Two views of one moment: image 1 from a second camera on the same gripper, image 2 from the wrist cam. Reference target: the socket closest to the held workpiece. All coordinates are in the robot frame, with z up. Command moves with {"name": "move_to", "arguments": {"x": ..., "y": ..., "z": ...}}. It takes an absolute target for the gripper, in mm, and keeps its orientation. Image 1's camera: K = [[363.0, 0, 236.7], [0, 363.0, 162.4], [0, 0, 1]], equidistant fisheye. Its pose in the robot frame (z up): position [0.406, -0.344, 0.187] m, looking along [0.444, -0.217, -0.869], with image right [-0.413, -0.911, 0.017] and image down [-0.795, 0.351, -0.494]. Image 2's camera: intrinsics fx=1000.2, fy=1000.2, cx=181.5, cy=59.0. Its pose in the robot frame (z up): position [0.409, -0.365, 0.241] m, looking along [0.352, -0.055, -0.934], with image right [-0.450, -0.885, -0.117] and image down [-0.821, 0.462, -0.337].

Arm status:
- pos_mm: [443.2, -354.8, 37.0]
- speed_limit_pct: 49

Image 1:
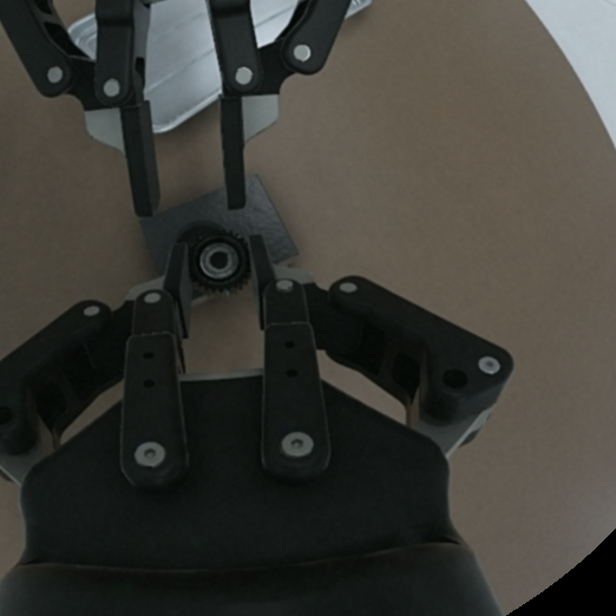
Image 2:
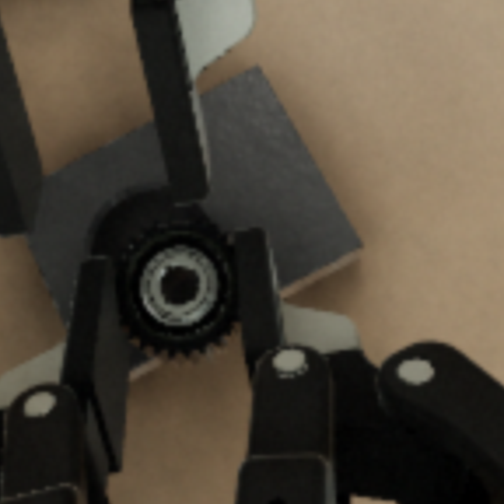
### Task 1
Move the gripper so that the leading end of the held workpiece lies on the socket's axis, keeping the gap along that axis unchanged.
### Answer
{"name": "move_to", "arguments": {"x": 458.7, "y": -351.4, "z": 37.0}}
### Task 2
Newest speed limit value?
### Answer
49%
